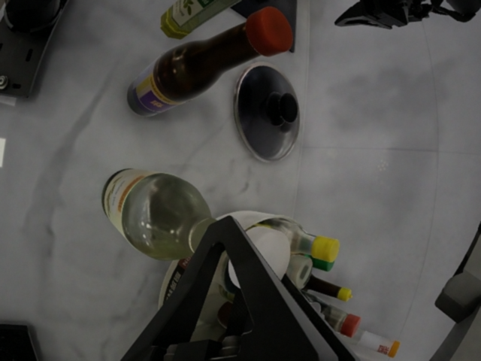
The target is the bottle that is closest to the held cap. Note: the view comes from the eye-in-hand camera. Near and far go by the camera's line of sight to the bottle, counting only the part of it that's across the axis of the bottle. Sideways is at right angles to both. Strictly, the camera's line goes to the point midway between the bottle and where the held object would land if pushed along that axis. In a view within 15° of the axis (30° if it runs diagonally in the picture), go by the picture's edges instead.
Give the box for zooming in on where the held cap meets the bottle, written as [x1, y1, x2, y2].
[140, 160, 290, 310]
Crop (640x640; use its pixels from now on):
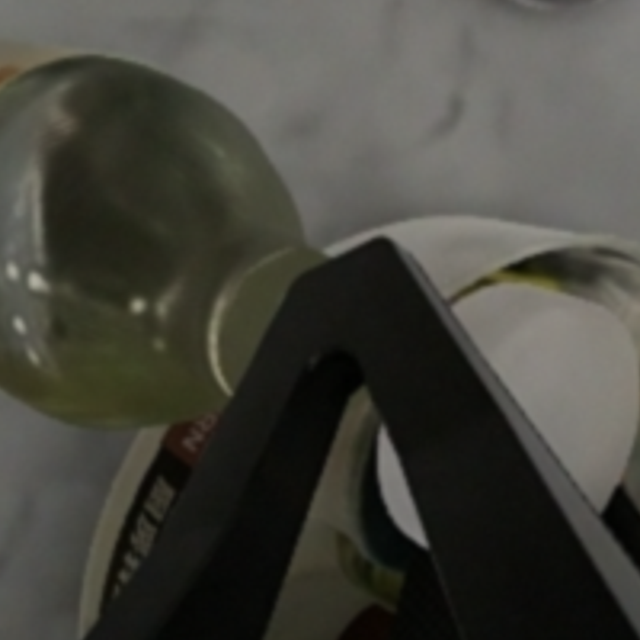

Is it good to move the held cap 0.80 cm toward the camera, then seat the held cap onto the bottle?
Not yet. That move goes the wrong way. Move the held cap 0.80 cm away from the camera. Then slide it straight on.

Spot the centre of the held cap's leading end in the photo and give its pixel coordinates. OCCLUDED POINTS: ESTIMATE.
[478, 415]

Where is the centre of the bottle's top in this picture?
[324, 346]

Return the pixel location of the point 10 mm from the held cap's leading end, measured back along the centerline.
[546, 443]

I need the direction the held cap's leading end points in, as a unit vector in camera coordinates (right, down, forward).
[-0.68, -0.08, 0.73]

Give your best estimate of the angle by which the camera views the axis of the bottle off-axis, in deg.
41.7 degrees

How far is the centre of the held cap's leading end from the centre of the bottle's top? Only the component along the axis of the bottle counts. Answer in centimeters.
3.72 cm

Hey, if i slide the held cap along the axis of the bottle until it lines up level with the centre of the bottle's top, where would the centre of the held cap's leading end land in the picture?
[283, 330]

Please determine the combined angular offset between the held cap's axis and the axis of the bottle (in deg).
0.3 degrees
